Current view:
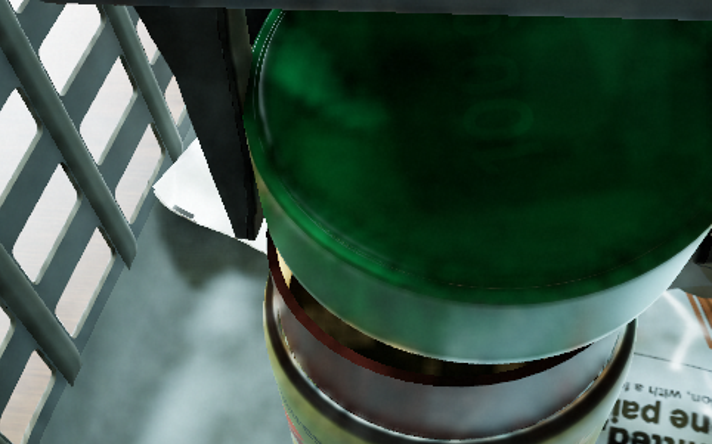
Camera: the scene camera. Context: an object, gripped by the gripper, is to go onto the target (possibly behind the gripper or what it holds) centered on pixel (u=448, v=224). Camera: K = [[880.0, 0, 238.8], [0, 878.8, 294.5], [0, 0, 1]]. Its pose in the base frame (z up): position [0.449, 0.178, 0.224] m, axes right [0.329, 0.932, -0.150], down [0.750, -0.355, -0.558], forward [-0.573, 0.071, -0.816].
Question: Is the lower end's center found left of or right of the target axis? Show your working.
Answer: Lower end at [472, 164], target at [448, 224]
Gap along the axis ≈ 9.1 mm
Pushed straight on, it lands at [469, 202]
Its miss has a component of 19.1 px right
Scale that way ≈ 6.36 px/mm
Offset = 19.1 / 6.36 = 3.0 mm
Answer: right

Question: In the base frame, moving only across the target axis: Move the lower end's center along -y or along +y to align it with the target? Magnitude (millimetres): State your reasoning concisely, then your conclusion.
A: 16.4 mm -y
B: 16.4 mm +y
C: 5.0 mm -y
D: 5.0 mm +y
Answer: Move right ≈ -3.0 mm, along [0.51, 0.86, 0.00]
Move farther from the camera ≈ -4.7 mm, along [-0.86, 0.51, 0.00]
y: -3.0 × 0.86 + -4.7 × 0.51 = -5.0 mm
Answer: C

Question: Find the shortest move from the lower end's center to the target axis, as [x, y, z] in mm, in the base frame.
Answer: [2.5, -5.0, 0.0]

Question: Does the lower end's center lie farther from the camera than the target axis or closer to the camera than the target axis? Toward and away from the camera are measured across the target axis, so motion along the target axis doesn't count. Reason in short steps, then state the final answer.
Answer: Lower end at [472, 164], target at [448, 224]
Gap along the axis ≈ 9.1 mm
Pushed straight on, it lands at [469, 202]
Its miss has a component of 22.8 px farther from the camera
Scale that way ≈ 4.82 px/mm
Offset = 22.8 / 4.82 = 4.7 mm
Answer: farther

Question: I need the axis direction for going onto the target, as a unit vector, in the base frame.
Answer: [0.00, 0.00, -1.00]

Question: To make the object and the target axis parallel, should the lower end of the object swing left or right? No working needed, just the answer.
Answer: right

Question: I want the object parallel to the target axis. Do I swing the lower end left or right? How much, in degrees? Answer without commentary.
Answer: right, 3°

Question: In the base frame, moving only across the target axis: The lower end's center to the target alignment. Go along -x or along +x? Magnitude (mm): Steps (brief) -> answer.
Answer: Move right ≈ -3.0 mm, along [0.51, 0.86, 0.00]
Move farther from the camera ≈ -4.7 mm, along [-0.86, 0.51, 0.00]
x: -3.0 × 0.51 + -4.7 × -0.86 = 2.5 mm
Answer: +x, 2.5 mm

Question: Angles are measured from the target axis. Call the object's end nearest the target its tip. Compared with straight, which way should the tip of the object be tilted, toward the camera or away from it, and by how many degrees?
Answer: Toward the camera, 7°

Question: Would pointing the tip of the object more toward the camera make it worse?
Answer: No
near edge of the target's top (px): [433, 387]
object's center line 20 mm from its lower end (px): [488, 79]
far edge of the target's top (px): [459, 93]
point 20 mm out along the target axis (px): [454, 136]
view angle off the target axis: 38°
